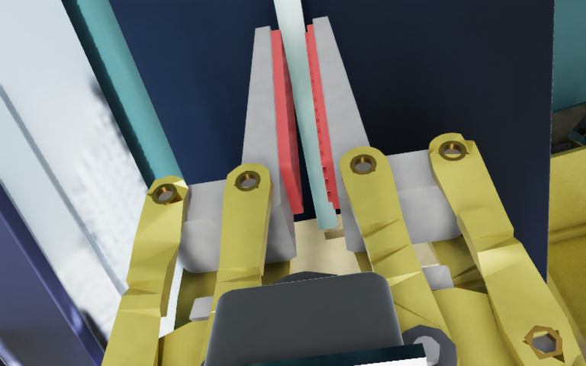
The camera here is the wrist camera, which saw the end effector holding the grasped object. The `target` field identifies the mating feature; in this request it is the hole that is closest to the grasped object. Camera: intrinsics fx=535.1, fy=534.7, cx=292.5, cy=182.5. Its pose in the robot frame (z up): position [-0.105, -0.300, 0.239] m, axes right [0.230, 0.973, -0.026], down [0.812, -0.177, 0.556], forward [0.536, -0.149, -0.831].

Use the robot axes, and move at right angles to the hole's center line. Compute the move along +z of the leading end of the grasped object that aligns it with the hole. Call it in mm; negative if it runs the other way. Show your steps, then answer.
Move right ≈ 2.0 mm, along [-0.05, 0.99, -0.16]
Move farther from the camera ≈ 3.0 mm, along [-0.31, -0.17, -0.94]
z: 2.0 × -0.16 + 3.0 × -0.94 = -3.1 mm
Answer: -3.1
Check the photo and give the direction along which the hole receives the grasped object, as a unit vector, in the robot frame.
[0.95, 0.00, -0.31]
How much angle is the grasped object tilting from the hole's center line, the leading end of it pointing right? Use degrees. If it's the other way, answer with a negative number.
-6
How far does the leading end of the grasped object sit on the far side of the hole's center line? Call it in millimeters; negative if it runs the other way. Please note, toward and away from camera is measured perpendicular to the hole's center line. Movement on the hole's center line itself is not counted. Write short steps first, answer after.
Leading end at [328, 227], hole at [335, 234]
Gap along the axis ≈ 11.0 mm
Pushed straight in, it lands at [332, 241]
Its miss has a component of 5.8 px closer to the camera
Scale that way ≈ 1.95 px/mm
Offset = 5.8 / 1.95 = 3.0 mm
Answer: -3.0
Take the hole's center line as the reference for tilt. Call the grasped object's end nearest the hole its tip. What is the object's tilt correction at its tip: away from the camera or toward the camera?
The tip needs 11° away from the camera.
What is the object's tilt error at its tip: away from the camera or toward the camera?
The tip is off by 11° toward the camera.
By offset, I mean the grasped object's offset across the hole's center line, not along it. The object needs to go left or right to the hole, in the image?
Right
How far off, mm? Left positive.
2.0 mm
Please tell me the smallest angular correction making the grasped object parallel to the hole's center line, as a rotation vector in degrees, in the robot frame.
[1, 12, 3]
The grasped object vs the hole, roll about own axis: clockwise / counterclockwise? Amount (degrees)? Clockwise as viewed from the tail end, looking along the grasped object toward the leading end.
0°
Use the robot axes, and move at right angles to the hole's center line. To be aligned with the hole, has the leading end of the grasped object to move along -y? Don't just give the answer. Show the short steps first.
Move right ≈ 2.0 mm, along [-0.05, 0.99, -0.16]
Move farther from the camera ≈ 3.0 mm, along [-0.31, -0.17, -0.94]
y: 2.0 × 0.99 + 3.0 × -0.17 = 1.5 mm
Answer: No
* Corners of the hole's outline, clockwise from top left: [323, 232], [346, 228], [348, 236], [324, 240]
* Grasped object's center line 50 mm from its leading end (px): [310, 129]
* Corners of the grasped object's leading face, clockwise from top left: [318, 227], [337, 225], [338, 227], [319, 230]
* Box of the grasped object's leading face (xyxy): [318, 225, 338, 230]
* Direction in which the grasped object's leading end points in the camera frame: [0.17, 0.76, 0.63]
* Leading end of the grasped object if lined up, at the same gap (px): [331, 220]
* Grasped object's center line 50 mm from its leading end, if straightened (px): [303, 150]
